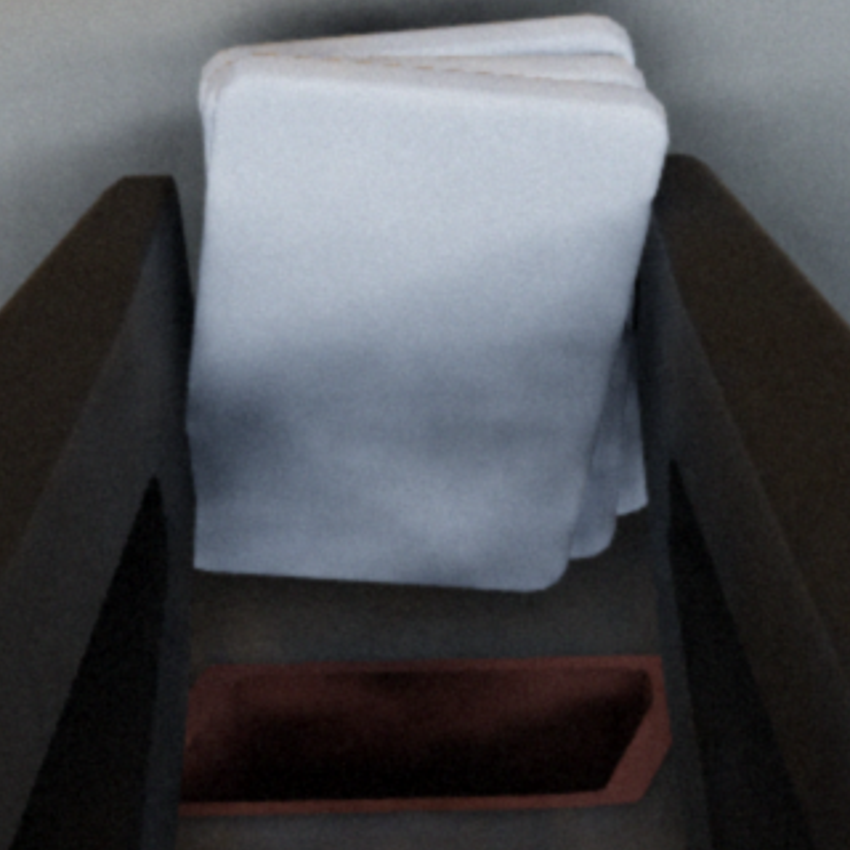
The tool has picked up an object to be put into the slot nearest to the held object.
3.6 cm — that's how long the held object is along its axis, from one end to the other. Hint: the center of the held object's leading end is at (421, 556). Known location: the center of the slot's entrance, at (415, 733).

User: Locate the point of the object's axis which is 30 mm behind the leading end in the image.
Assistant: (426, 130)
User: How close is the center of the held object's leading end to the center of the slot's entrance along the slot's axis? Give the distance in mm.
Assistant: 7.9 mm
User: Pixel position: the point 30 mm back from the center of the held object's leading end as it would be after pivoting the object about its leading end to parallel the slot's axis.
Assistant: (423, 176)
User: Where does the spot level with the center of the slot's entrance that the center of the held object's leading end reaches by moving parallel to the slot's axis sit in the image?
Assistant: (421, 636)
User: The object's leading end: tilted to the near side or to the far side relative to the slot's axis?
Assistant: near side
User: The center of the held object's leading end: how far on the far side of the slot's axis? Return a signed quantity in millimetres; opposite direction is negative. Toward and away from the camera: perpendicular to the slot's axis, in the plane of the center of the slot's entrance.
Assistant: 5.9
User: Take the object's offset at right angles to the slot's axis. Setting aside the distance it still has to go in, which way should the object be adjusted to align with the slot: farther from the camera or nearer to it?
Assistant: Nearer
